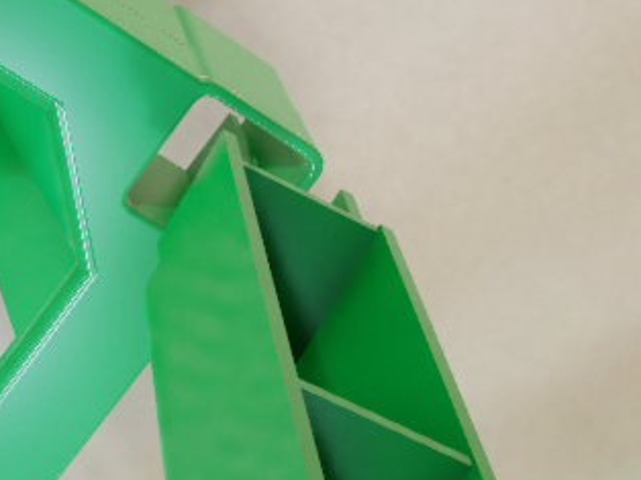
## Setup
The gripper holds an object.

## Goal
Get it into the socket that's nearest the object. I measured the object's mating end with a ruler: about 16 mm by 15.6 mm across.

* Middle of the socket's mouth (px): [218, 184]
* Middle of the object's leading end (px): [251, 222]
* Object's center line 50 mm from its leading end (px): [312, 467]
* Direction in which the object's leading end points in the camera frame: [-0.10, -0.47, 0.87]
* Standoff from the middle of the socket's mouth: 16.8 mm
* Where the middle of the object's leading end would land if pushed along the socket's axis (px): [225, 158]
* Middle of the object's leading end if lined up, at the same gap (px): [243, 250]
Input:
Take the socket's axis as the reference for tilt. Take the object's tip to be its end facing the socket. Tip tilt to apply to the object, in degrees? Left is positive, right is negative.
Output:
+3°
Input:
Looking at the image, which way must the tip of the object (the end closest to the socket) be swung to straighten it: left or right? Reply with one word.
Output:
left
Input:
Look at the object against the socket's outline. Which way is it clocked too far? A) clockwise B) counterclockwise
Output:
B
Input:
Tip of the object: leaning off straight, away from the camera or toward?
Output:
Away
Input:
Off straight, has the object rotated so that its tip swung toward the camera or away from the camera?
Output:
Away from the camera
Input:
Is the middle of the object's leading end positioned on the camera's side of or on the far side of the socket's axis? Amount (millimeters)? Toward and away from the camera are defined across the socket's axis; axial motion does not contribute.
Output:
Camera's side, 2.7 mm
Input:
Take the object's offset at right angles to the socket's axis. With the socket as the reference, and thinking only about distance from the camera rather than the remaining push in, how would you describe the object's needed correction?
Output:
Further from the camera
